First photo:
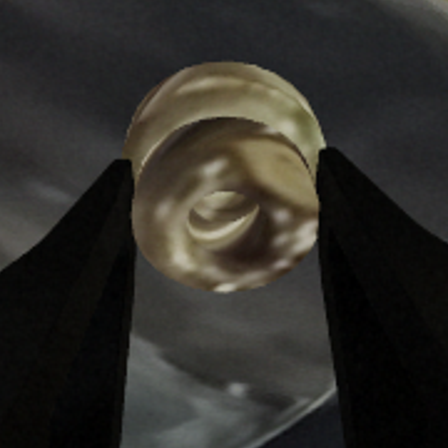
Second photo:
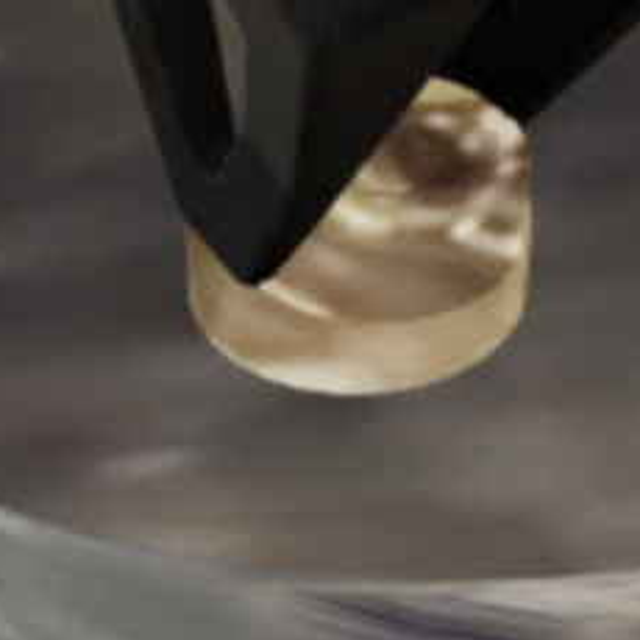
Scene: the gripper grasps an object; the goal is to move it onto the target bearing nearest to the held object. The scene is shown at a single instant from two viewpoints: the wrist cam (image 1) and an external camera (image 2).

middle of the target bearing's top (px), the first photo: (224, 176)
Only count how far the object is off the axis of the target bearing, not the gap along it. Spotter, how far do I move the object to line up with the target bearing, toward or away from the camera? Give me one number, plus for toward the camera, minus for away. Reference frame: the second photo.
-3 mm
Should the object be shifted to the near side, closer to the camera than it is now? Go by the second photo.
No
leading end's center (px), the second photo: (375, 228)
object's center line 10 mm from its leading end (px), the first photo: (225, 223)
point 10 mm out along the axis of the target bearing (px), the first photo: (225, 205)
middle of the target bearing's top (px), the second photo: (356, 215)
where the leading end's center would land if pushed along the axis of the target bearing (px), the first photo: (224, 192)
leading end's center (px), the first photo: (224, 193)
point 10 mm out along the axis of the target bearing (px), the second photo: (357, 145)
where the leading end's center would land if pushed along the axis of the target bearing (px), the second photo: (375, 231)
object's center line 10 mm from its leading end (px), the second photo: (377, 157)
